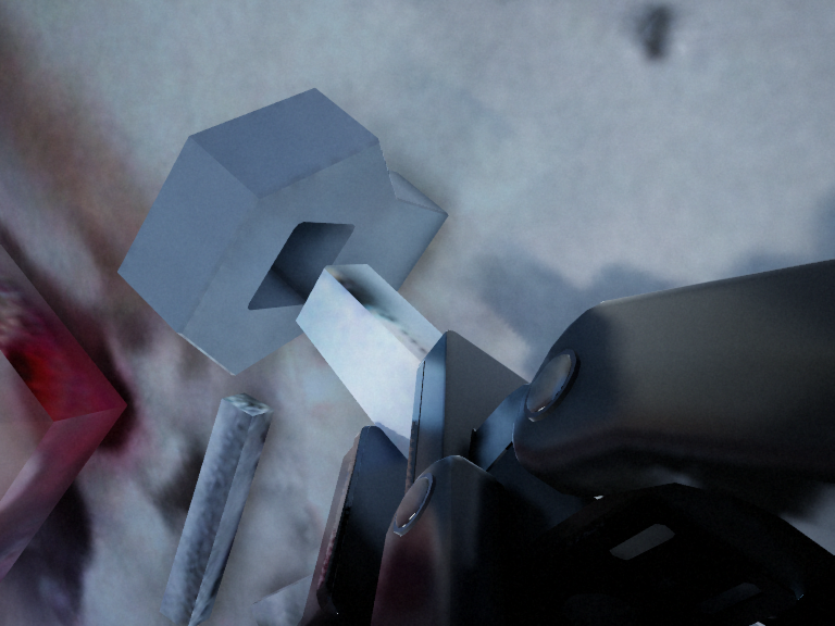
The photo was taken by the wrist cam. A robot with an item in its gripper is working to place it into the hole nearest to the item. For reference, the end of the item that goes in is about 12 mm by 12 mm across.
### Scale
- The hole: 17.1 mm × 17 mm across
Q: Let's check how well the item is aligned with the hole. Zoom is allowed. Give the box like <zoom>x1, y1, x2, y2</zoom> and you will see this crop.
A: <zoom>180, 150, 480, 450</zoom>
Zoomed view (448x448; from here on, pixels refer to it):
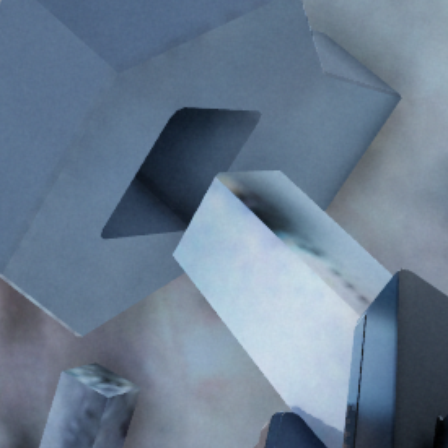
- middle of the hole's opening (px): (183, 173)
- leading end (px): (225, 209)
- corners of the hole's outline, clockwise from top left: (176, 106), (265, 111), (189, 230), (95, 240)
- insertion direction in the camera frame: [-0.71, -0.63, 0.31]

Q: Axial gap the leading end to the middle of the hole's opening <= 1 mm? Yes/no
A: no
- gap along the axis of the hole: 6.5 mm
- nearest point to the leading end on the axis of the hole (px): (224, 210)
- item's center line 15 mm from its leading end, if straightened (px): (325, 300)
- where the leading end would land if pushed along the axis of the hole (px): (184, 171)

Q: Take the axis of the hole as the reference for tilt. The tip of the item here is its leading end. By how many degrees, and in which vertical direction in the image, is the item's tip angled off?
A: 5° up

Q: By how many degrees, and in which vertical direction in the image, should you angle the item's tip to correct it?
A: 5° down

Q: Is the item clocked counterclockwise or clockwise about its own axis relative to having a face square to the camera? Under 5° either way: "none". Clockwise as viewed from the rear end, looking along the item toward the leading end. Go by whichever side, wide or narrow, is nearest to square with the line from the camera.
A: counterclockwise

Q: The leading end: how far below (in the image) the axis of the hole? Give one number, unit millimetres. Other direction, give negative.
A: -0.2

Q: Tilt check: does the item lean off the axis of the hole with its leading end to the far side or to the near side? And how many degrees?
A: 3° to the far side

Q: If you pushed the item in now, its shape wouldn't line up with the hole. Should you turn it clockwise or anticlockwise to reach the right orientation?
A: Turn it clockwise.

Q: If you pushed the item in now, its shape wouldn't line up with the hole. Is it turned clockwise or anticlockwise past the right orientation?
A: It's turned anticlockwise past it.
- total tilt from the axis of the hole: 6°
